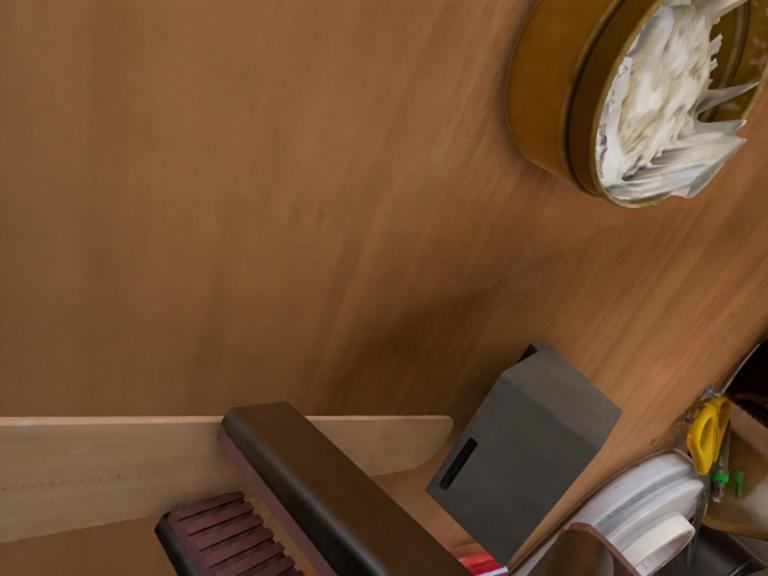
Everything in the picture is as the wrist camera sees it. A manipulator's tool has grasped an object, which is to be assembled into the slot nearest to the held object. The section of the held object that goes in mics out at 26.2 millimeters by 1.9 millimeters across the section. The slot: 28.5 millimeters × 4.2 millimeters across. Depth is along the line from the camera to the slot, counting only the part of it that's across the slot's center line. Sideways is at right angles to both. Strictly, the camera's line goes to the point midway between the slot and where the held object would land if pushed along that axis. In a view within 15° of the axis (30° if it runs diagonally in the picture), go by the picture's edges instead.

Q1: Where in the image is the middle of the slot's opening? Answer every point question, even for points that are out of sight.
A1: [457, 464]

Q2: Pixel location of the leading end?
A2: [443, 441]

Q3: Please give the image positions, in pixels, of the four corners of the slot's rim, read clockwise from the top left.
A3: [470, 436], [478, 443], [445, 492], [437, 484]

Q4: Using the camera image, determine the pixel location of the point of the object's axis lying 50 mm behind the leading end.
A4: [373, 447]

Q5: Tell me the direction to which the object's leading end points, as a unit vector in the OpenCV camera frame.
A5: [0.55, 0.22, 0.81]

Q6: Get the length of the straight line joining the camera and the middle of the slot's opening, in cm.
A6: 21.1 cm

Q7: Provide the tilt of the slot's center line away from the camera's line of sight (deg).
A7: 36 degrees

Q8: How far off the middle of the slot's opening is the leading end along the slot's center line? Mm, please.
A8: 2 mm

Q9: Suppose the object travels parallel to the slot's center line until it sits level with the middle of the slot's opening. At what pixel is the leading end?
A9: [445, 439]

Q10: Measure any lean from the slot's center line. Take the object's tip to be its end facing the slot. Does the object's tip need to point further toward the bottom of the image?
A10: No

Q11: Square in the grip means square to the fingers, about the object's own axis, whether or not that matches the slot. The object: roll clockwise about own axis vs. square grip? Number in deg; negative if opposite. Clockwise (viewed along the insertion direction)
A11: 0

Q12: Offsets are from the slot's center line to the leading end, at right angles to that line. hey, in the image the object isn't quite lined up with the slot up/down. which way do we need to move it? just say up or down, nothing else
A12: down

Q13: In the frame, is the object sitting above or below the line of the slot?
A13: Above

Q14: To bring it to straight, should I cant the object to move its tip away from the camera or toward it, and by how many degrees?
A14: Tip toward the camera, 12°

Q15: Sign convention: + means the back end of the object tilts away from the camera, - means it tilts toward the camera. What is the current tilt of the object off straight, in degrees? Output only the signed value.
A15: -12

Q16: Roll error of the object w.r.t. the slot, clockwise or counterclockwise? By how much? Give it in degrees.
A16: Counterclockwise, 1 degree
